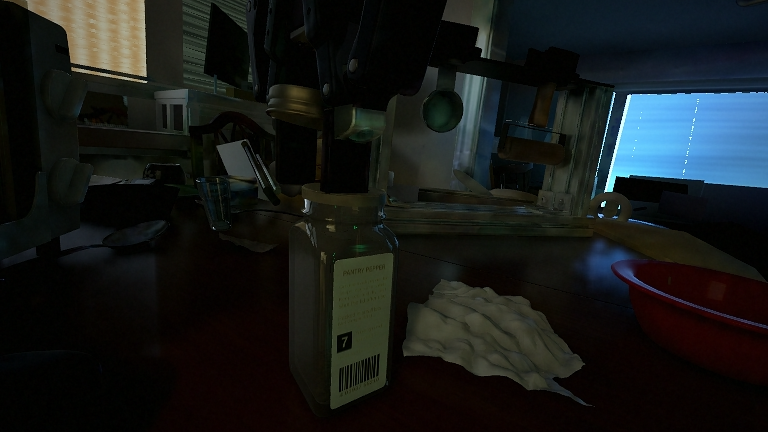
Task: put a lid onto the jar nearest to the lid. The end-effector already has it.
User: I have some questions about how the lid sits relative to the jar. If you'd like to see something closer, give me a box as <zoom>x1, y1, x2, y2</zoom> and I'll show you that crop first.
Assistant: <zoom>130, 40, 420, 330</zoom>
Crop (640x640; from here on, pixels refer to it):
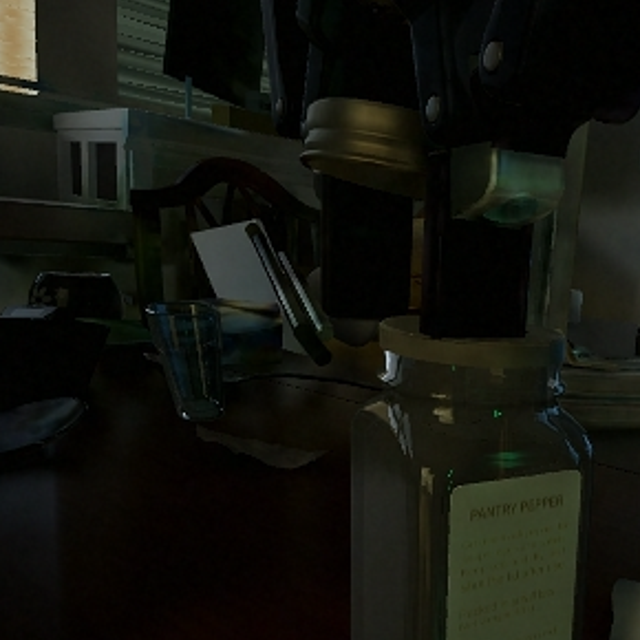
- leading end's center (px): x=408, y=187
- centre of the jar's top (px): x=473, y=326
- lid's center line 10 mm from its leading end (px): x=415, y=141
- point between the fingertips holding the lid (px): x=413, y=340
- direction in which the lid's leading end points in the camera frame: [-0.18, 0.98, 0.11]
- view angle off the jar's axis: 83 degrees
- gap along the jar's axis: 28 mm
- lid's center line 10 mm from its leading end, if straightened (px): x=411, y=140
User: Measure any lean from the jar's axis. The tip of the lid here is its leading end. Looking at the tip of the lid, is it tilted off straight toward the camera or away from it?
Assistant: Toward
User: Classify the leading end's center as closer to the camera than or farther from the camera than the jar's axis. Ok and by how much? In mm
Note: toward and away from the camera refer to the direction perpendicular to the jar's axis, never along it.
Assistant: Unclear from this view: probably between 1 mm farther and 17 mm farther. I'd look again from closer, or from another side.
